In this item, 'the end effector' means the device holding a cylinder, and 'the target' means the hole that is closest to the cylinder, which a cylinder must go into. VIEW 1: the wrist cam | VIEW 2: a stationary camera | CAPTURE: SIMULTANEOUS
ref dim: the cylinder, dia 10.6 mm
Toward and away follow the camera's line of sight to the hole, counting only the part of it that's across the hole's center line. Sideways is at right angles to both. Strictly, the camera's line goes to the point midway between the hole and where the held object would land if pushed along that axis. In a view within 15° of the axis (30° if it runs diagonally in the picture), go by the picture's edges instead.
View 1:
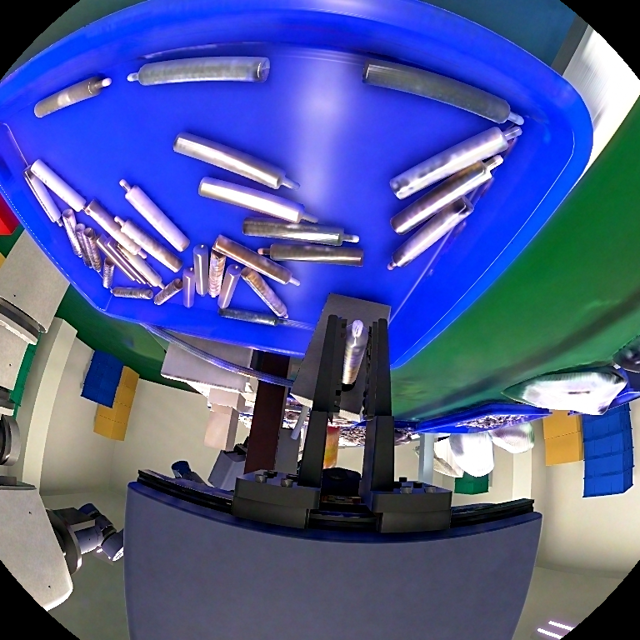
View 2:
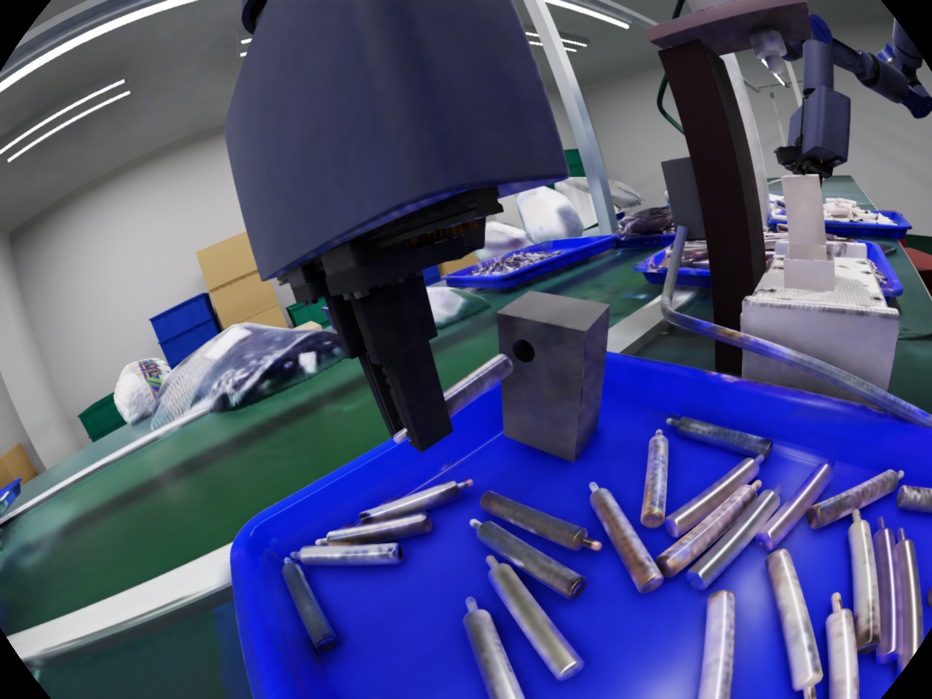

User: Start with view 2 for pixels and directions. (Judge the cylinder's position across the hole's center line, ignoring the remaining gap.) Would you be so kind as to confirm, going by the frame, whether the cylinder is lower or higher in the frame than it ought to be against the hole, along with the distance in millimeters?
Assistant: Higher, 1.3 mm
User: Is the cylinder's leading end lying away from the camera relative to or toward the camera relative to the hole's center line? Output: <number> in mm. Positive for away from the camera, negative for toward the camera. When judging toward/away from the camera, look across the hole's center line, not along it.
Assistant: 1.6
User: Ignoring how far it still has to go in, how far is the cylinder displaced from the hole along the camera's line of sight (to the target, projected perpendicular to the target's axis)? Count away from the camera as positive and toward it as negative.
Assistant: +1.6 mm
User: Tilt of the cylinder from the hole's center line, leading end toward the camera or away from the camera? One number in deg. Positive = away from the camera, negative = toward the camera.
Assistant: -6
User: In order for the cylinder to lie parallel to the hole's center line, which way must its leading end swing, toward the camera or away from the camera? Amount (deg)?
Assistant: away, 6°
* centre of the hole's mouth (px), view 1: (345, 381)
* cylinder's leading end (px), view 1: (347, 375)
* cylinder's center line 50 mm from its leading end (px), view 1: (354, 340)
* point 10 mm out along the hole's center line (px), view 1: (344, 377)
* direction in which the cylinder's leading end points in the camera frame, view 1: [0.03, 0.48, 0.87]
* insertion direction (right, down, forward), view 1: [0.15, 0.48, 0.86]
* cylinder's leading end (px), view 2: (504, 363)
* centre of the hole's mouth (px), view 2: (523, 351)
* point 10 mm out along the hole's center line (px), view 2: (513, 360)
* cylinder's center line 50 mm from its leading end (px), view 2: (424, 420)
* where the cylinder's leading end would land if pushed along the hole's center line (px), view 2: (519, 350)
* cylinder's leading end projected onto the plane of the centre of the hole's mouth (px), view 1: (348, 382)
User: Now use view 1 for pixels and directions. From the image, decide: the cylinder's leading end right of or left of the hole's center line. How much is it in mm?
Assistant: right, 1.9 mm
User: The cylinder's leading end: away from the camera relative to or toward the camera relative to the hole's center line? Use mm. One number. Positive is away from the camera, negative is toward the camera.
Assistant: -0.8
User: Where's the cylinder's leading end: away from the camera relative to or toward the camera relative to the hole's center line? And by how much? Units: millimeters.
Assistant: toward, 0.8 mm
